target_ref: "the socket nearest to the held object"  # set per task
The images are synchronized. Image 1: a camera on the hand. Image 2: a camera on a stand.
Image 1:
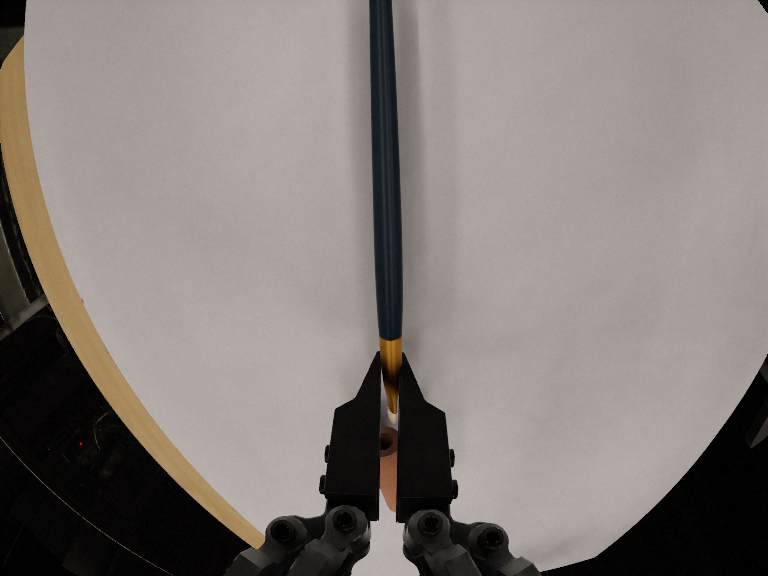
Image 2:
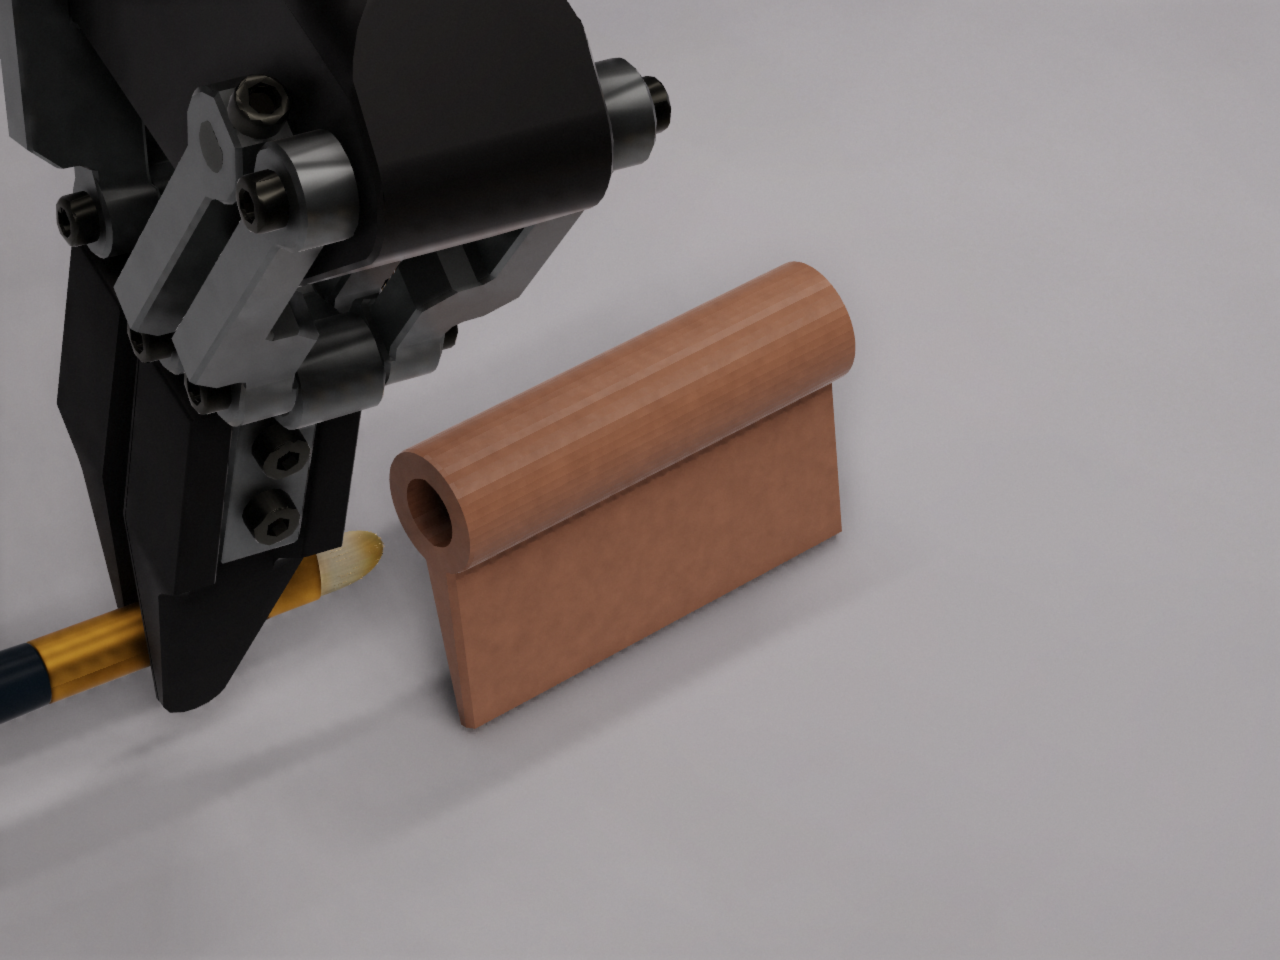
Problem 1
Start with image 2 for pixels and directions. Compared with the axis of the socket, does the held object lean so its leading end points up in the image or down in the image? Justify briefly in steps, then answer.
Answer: Leading end at (384, 544)
30 mm back along its center line: (151, 630)
If it were straight, that would be at (170, 652)
The difference has a component of 27.5 px up in the image
At about 8.91 px/mm, that's 27.5 / 8.91 = 3.1 mm
Its rear end leans asin(3.1 / 30) = 6° that way, so its leading end points down in the image
Answer: down
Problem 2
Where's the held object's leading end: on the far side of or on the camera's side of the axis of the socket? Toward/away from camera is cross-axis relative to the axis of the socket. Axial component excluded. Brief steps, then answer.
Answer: Image 2: leading end at (384, 544), socket at (429, 513)
Image 1: leading end at (392, 421), socket at (382, 441)
Let g be the gap along the axis, d the offset away from image 2's camera, and s the offset downward in image 2
s ≈ 0.9 mm
In image 2 it looks 6.2 mm out along the axis: 0.89 g + 0.46 d = 6.2
In image 1 it looks 6.1 mm across the axis (right is positive): 0.76 d - 0.65 s = 6.1
Solving: g = 2.4 mm, d = 8.8 mm
Answer: far side
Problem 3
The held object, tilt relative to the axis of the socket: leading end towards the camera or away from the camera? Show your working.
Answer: If it were straight, the held object would be seen about 63° from end-on
It's seen about 68° from end-on
Its rear end leans 68 - 63 = 5° away from the camera, so its leading end points towards the camera
Answer: towards
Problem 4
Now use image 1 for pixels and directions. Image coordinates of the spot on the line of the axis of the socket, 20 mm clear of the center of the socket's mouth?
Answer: (373, 409)
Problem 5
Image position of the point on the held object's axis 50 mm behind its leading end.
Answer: (390, 318)
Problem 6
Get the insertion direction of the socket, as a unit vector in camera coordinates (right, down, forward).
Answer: [0.16, 0.87, 0.46]
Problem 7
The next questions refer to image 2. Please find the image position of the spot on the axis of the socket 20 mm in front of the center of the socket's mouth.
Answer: (286, 584)
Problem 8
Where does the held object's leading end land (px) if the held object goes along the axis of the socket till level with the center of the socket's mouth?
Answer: (401, 535)
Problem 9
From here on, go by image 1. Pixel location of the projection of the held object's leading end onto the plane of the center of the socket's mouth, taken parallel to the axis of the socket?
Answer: (393, 425)
